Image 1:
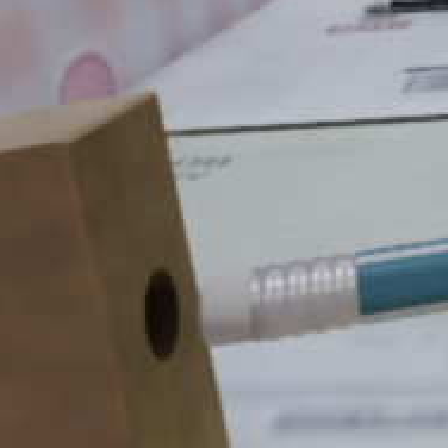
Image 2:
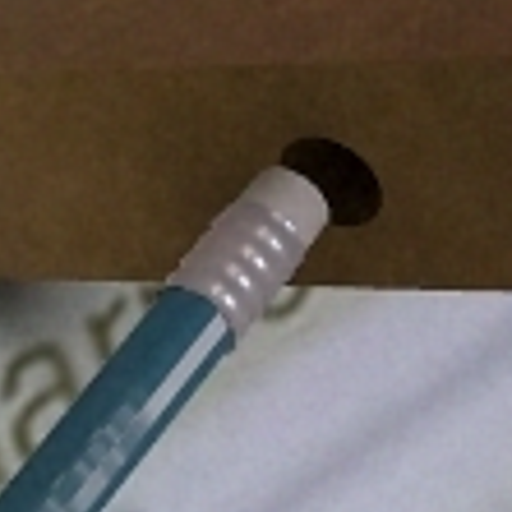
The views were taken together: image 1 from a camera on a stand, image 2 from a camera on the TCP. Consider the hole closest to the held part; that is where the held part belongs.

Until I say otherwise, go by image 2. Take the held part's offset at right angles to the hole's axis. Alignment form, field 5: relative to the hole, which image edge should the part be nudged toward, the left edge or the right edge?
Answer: Right edge
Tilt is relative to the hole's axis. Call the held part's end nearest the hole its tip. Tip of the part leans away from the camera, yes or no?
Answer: No
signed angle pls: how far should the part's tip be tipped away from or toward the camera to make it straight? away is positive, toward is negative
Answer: +5°
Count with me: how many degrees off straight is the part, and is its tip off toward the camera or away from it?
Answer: 5 degrees, toward the camera.
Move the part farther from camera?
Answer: Yes
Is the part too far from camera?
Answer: No
